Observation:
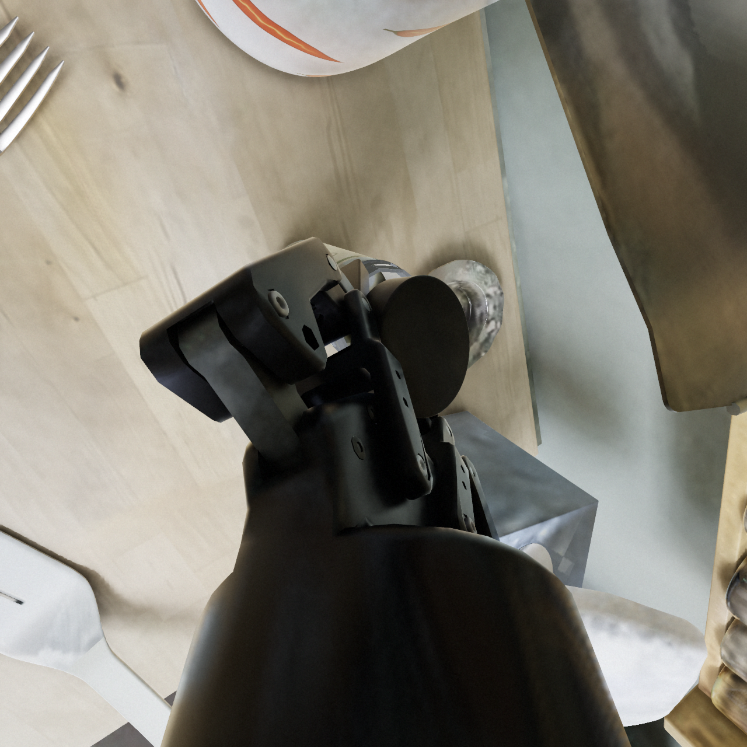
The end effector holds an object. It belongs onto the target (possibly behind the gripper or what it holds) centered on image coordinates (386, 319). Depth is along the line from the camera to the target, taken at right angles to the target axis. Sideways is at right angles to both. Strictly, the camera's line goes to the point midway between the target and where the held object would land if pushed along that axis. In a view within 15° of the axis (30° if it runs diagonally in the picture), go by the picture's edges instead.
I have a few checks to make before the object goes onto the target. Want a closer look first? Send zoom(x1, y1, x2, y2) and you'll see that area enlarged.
zoom(240, 200, 520, 480)
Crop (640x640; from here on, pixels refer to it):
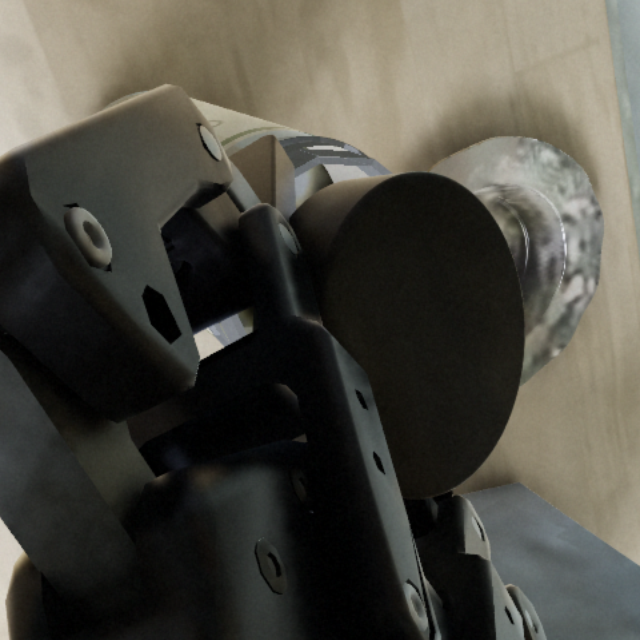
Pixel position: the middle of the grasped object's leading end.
x=367, y=336
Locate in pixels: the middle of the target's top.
x=334, y=273
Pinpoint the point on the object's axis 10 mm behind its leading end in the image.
x=414, y=336
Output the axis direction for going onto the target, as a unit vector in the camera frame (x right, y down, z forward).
[-0.44, -0.34, 0.83]
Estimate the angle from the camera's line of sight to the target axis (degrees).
31
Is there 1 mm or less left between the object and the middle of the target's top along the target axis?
No
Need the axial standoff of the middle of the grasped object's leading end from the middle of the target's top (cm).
2.8
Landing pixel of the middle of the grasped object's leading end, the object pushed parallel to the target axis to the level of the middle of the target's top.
x=293, y=292
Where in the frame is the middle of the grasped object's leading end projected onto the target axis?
x=413, y=314
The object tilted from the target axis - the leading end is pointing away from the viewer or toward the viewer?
Toward
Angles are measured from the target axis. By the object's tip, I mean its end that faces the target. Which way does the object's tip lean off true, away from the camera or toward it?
Toward
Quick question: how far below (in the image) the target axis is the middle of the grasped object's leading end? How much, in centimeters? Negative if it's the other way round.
+0.7
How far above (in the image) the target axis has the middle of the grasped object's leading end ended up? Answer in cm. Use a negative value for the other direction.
-0.7
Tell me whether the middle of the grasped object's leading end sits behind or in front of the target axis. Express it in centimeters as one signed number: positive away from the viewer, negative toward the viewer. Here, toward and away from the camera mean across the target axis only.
-0.6
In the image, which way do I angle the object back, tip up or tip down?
Tip up
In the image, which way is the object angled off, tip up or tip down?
Tip down
